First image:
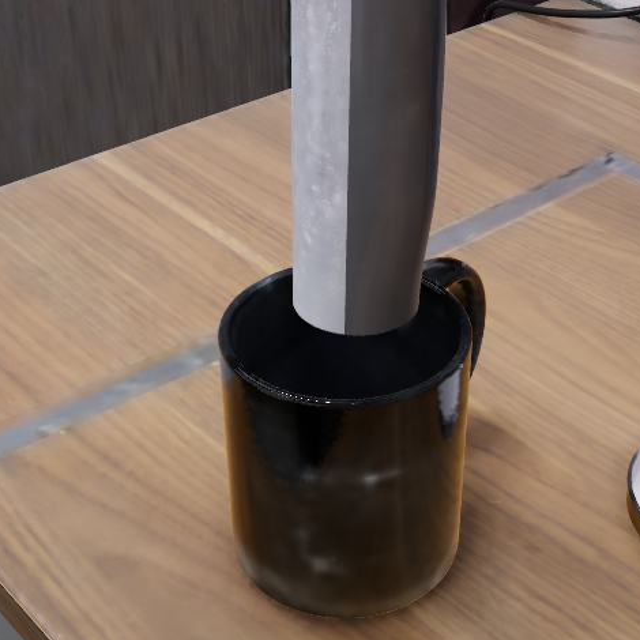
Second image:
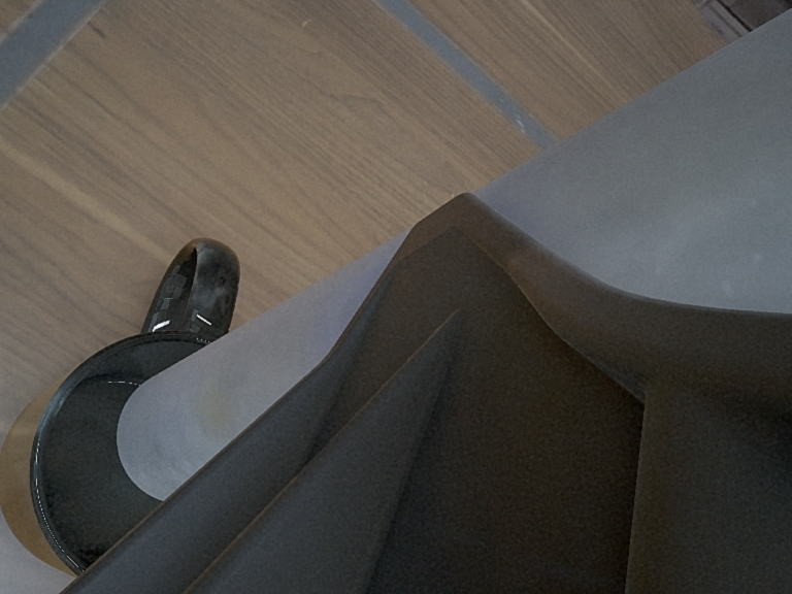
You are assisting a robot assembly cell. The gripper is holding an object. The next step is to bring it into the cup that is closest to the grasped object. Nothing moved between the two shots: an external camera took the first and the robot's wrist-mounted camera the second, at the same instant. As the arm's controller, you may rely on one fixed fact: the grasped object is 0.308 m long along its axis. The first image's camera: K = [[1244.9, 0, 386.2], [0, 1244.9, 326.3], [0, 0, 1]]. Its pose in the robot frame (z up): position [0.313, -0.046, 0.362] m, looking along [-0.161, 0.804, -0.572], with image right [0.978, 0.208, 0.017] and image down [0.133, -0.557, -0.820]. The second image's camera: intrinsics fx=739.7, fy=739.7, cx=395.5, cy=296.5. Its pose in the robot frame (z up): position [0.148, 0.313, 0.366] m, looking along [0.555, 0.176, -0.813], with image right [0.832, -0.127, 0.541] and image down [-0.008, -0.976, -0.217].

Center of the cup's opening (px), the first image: x=345, y=325
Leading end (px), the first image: x=355, y=303
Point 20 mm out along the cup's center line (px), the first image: x=345, y=278
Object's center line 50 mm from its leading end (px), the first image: x=359, y=179
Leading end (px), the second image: x=185, y=435
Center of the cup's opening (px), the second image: x=177, y=460
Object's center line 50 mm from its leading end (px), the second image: x=240, y=417
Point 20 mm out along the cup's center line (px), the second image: x=195, y=457
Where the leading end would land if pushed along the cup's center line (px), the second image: x=180, y=435
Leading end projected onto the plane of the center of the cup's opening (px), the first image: x=355, y=314

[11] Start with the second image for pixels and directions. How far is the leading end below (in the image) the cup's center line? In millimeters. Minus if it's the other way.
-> -7.9

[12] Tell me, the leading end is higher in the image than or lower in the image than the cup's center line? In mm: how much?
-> Higher, 7.9 mm

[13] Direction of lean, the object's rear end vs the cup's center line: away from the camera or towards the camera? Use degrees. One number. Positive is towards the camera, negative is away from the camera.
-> -1

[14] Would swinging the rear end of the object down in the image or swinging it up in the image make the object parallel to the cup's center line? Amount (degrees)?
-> Down, 2°

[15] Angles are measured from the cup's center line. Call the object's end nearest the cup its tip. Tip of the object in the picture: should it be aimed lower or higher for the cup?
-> higher

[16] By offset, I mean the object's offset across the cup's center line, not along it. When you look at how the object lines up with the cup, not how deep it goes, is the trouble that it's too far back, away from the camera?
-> Yes

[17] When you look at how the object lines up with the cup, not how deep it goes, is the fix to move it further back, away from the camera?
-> No
